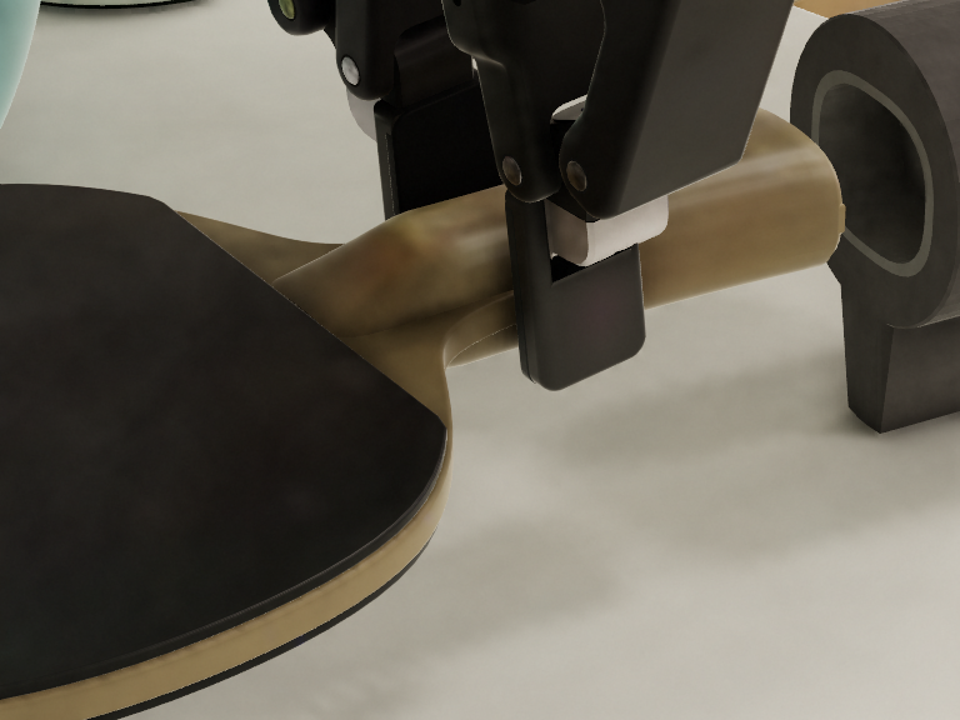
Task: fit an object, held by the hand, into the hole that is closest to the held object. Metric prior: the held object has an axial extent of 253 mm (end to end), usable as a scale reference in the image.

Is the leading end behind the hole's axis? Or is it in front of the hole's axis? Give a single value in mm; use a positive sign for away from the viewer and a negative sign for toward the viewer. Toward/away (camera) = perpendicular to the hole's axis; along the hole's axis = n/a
-15.8
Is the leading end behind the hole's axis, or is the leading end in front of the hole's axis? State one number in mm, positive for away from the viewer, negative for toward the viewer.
-15.8
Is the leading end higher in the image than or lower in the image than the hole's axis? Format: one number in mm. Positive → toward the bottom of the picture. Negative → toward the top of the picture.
-1.7
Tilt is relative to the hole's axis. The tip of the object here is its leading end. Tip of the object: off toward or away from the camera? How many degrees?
Away, 6.8°
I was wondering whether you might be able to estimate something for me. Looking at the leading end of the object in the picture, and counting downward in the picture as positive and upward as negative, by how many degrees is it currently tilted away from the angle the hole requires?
-2.2°
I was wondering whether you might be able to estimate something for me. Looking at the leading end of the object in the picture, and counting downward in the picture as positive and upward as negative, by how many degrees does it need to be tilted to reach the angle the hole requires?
+2.2°
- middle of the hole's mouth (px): (870, 173)
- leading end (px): (790, 183)
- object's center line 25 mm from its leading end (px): (675, 217)
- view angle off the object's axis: 55.5°
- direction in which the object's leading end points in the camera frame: [0.84, -0.26, 0.48]
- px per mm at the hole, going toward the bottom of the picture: 5.4
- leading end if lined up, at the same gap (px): (753, 202)
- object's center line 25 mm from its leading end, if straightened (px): (666, 214)
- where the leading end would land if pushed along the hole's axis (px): (910, 153)
